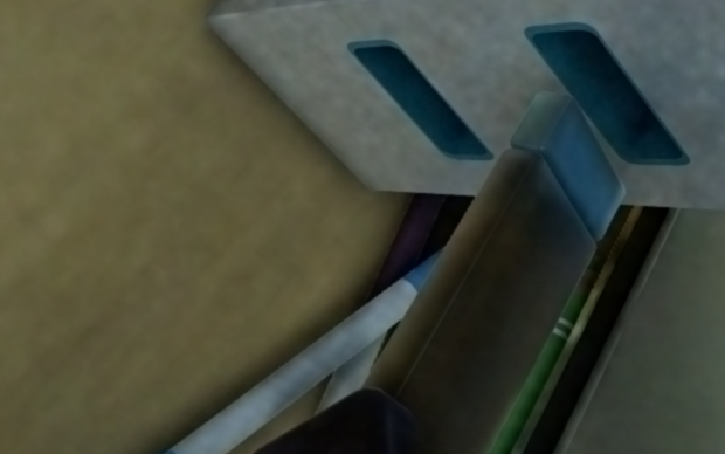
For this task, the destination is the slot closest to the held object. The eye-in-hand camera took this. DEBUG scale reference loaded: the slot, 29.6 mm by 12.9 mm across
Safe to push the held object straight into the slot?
Not yet. Twist the held object 11° counterclockwise, as seen from its back end. Then slide it straight in.
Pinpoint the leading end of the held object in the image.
(585, 140)
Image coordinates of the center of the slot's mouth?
(608, 97)
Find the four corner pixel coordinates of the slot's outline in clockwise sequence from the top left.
(527, 34), (591, 28), (686, 159), (623, 158)
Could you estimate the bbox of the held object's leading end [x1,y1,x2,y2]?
[536, 86, 631, 191]
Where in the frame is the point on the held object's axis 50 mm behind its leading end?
(420, 435)
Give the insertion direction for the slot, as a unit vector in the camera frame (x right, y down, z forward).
[0.46, -0.75, 0.47]
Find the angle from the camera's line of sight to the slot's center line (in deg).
59°
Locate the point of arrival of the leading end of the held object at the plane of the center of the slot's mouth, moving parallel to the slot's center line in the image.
(609, 97)
